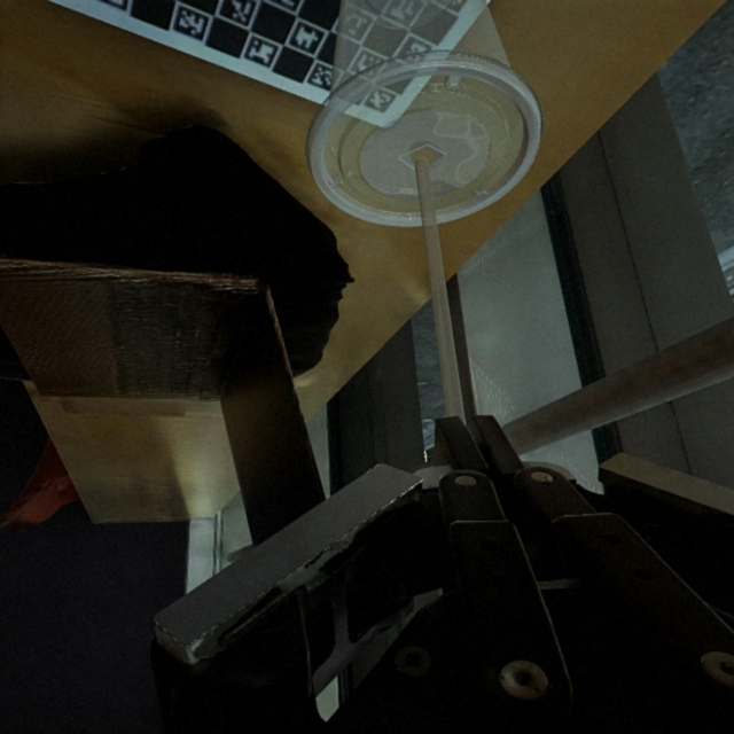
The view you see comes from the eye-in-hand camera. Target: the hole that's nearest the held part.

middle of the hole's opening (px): (420, 160)
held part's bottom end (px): (421, 162)
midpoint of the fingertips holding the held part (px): (463, 446)
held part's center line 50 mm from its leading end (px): (432, 247)
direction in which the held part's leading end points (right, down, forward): [-0.04, -0.85, 0.52]
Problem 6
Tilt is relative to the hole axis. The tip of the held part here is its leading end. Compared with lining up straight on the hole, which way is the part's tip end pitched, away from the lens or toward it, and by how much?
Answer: Away from the lens, 10.5°
